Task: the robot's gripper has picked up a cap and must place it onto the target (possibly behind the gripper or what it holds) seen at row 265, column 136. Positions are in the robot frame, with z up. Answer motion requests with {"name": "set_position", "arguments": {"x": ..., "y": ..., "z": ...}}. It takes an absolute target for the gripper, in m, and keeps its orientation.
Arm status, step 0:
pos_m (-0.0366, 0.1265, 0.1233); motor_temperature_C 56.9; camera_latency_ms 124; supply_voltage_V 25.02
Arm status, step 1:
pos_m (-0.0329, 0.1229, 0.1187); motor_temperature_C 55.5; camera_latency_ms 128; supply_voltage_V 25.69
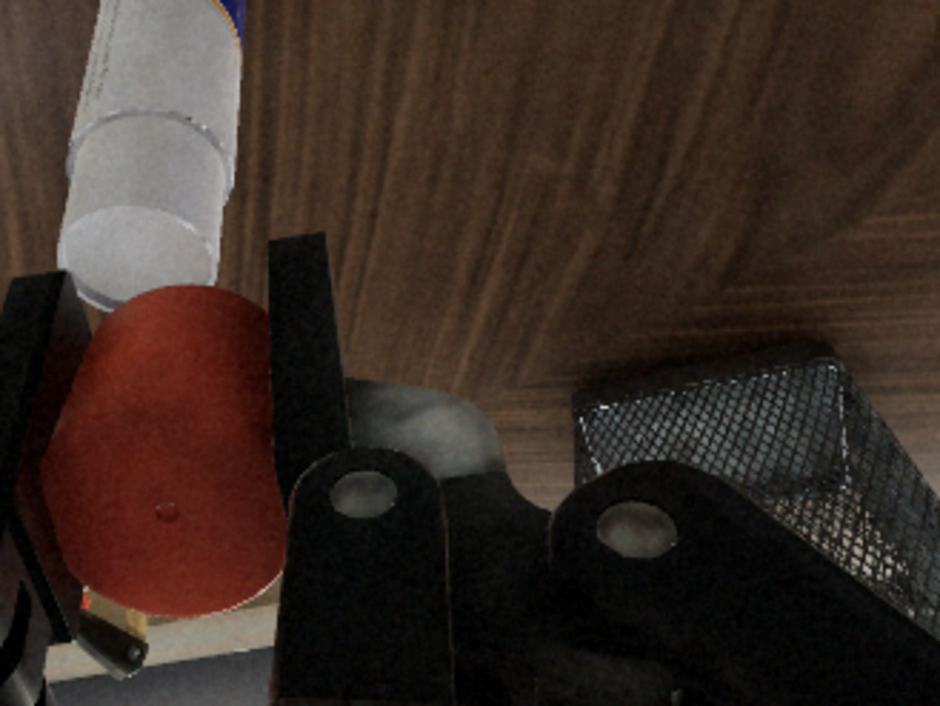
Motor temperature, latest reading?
55.5 C
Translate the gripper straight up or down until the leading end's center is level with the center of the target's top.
{"name": "set_position", "arguments": {"x": -0.0329, "y": 0.1229, "z": 0.0909}}
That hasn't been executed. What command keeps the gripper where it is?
{"name": "set_position", "arguments": {"x": -0.0329, "y": 0.1229, "z": 0.1187}}
